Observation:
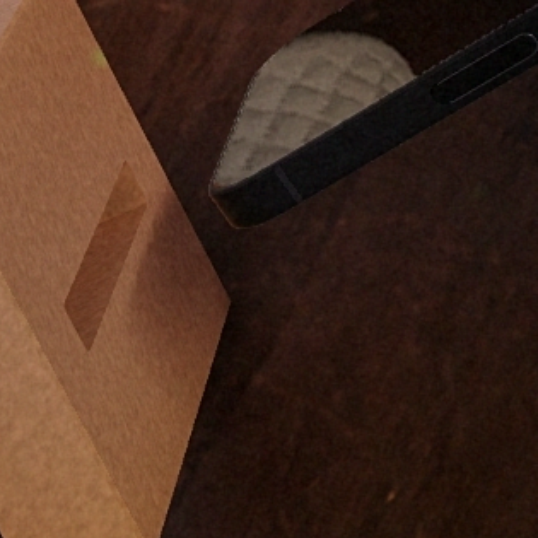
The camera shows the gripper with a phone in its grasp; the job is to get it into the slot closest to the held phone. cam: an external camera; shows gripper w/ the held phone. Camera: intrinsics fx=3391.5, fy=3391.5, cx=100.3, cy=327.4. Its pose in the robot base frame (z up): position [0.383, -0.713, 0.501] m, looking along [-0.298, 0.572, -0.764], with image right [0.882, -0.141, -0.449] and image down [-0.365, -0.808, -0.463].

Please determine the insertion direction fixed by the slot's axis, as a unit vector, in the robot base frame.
[-1.00, -0.01, 0.00]

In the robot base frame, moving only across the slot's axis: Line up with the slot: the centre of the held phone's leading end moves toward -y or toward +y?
-y

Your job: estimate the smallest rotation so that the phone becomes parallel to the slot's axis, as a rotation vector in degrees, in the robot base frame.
[0, 9, -2]

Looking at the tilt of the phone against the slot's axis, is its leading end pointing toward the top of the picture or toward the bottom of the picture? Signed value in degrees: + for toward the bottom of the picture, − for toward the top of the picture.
7

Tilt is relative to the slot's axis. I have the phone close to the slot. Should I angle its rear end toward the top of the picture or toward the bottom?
Bottom

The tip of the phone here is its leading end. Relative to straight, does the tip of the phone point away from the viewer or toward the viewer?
away

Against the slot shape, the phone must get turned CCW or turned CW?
CW

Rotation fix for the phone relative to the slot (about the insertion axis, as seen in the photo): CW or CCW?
CW

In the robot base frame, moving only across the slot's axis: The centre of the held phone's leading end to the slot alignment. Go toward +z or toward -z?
-z

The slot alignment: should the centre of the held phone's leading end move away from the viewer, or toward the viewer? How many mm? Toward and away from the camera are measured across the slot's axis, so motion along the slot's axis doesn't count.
0 mm

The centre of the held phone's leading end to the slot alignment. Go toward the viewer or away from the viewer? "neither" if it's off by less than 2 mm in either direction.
neither
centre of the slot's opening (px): [108, 251]
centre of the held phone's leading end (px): [240, 149]
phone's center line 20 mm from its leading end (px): [337, 91]
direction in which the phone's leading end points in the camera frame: [-0.80, 0.47, 0.38]

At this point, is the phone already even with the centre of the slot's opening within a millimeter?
no
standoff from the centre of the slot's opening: 29 mm
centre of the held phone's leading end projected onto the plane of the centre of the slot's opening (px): [91, 214]
